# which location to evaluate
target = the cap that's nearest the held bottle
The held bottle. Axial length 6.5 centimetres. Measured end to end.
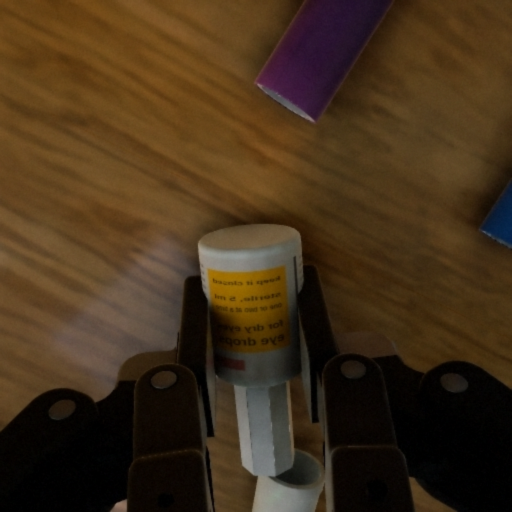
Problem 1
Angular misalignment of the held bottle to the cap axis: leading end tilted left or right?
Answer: Right

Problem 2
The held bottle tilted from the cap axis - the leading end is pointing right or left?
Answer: Right

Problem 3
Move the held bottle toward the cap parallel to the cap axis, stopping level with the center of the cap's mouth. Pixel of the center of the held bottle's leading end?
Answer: [265, 473]

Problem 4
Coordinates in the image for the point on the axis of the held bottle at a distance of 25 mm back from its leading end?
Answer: [261, 379]

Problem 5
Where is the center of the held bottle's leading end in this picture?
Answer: [268, 459]

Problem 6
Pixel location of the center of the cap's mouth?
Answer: [293, 466]

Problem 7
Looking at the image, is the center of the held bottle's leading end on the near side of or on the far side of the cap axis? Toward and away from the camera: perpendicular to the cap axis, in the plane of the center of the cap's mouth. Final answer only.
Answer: Near side

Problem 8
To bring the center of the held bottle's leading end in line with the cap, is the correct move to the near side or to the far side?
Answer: Far side

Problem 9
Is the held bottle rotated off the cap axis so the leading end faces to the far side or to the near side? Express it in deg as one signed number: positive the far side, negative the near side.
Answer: 4

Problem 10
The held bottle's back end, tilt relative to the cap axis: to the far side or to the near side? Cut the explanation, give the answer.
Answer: Near side

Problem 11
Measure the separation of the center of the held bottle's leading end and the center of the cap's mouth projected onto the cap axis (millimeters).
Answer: 4.5

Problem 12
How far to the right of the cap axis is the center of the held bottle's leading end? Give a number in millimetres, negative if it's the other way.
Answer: -7.1

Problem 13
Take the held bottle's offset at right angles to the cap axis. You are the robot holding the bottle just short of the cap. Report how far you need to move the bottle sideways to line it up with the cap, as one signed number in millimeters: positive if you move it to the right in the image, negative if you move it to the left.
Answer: +7.1 mm
